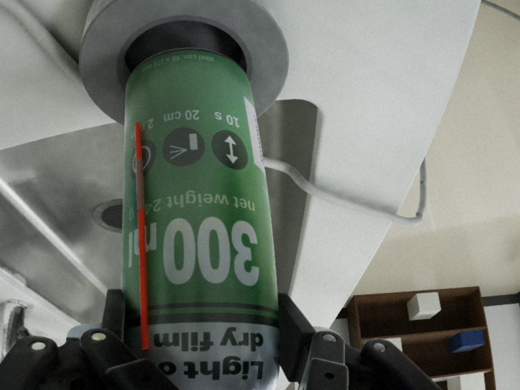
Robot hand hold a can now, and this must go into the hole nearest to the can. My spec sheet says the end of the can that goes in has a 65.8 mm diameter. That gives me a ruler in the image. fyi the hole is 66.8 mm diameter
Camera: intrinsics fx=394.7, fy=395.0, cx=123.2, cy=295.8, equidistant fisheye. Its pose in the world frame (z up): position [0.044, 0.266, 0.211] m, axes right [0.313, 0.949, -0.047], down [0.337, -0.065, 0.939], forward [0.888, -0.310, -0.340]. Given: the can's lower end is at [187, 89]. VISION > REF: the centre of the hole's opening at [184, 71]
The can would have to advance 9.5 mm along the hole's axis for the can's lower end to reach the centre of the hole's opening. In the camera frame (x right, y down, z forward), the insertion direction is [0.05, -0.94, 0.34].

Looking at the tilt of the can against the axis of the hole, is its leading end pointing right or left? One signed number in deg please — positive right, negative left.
0
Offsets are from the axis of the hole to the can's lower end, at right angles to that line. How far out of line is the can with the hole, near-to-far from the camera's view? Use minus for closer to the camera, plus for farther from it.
+5 mm
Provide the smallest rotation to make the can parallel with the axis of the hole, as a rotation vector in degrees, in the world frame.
[-1, -8, 0]
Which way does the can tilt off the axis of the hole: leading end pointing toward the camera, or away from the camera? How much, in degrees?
toward, 8°
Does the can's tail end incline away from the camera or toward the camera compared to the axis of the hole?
away
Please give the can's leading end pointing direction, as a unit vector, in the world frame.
[-0.14, 0.02, -0.99]
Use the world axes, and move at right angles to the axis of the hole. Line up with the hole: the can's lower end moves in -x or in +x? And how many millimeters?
-x, 5 mm
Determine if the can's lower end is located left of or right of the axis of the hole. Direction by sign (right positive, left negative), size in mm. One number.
1
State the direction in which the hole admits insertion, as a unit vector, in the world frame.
[0.00, 0.00, -1.00]
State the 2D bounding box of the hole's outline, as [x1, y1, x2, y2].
[122, 20, 246, 114]
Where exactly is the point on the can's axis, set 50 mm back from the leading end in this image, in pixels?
[193, 167]
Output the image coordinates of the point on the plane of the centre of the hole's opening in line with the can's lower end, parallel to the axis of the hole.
[186, 78]
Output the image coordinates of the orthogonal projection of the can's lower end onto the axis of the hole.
[185, 82]
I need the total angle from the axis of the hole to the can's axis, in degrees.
8°
